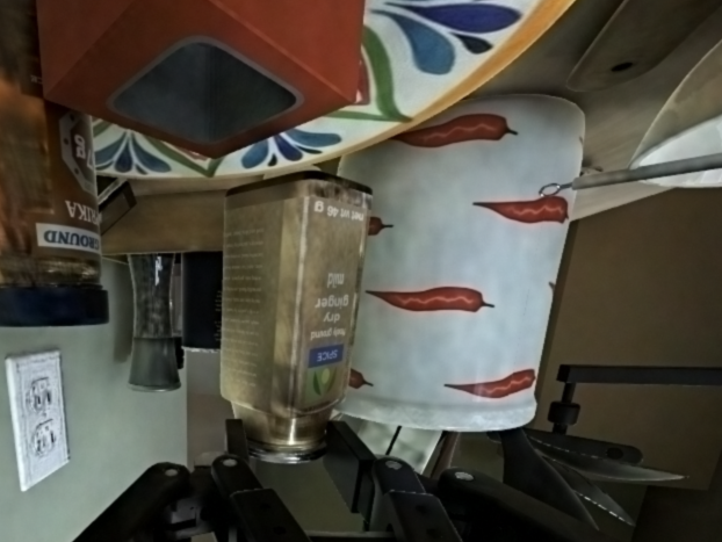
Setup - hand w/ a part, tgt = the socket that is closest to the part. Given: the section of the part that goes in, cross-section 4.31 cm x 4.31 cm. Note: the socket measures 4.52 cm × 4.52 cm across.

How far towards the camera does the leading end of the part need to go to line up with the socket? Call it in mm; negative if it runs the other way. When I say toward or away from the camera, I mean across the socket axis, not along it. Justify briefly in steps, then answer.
Leading end at (298, 188), socket at (203, 103)
Gap along the axis ≈ 19.0 mm
Pushed straight in, it lands at (301, 131)
Its miss has a component of 32.9 px away from the camera
Scale that way ≈ 1.41 px/mm
Offset = 32.9 / 1.41 = 23.3 mm
Answer: +23.3

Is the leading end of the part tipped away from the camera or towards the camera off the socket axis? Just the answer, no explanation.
towards

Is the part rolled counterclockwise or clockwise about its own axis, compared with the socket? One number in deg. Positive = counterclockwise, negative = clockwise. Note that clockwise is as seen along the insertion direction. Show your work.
Across its leading end, its midline runs from (255, 197) to (351, 178)
Matched to the socket, that would run from (254, 197) to (351, 178)
So it's rolled about 1° counterclockwise
Answer: +1

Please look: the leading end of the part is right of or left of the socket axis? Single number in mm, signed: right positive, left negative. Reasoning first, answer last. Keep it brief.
Leading end at (298, 188), socket at (203, 103)
Gap along the axis ≈ 19.0 mm
Pushed straight in, it lands at (301, 131)
Its miss has a component of 98.5 px right
Scale that way ≈ 2.96 px/mm
Offset = 98.5 / 2.96 = 33.3 mm
Answer: +33.3

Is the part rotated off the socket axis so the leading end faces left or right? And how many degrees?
1° right
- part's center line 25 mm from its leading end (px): (292, 259)
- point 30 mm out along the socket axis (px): (203, 206)
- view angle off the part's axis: 78°
